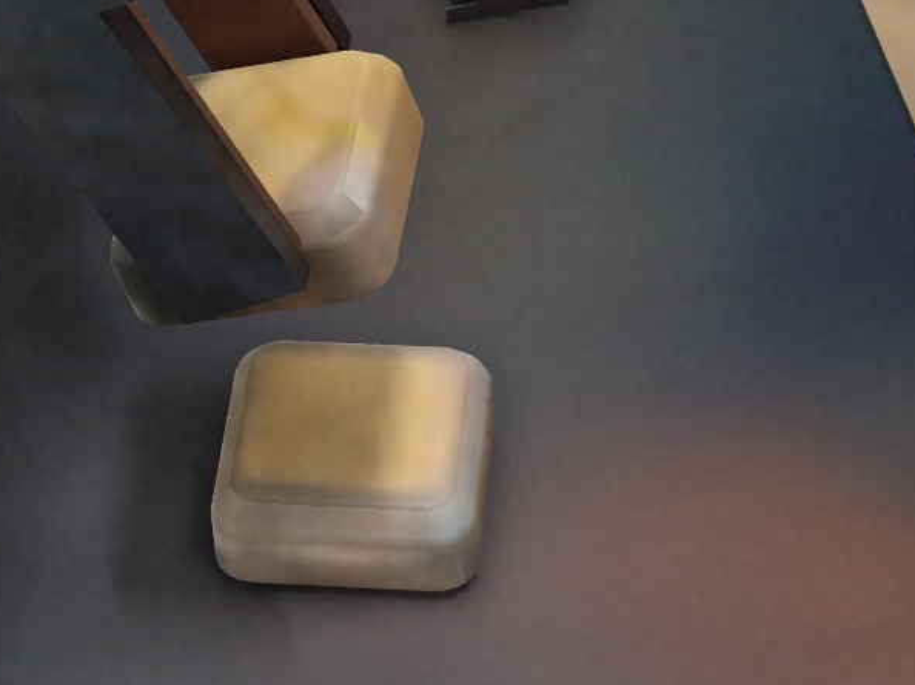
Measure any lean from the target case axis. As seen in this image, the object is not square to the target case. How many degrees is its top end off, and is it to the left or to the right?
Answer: 16 degrees, to the left
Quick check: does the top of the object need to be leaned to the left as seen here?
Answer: No.
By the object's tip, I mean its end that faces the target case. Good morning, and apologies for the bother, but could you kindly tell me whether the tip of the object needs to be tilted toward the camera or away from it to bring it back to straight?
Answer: Away
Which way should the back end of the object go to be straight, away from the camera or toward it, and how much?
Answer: Toward the camera, 3 degrees.
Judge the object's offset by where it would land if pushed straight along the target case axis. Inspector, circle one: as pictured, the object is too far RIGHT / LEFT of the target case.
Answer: Left
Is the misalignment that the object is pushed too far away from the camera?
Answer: Yes
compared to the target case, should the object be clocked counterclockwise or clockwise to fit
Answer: counterclockwise
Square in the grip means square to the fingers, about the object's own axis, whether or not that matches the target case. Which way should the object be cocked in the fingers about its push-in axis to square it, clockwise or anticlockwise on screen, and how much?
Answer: anticlockwise, 2°
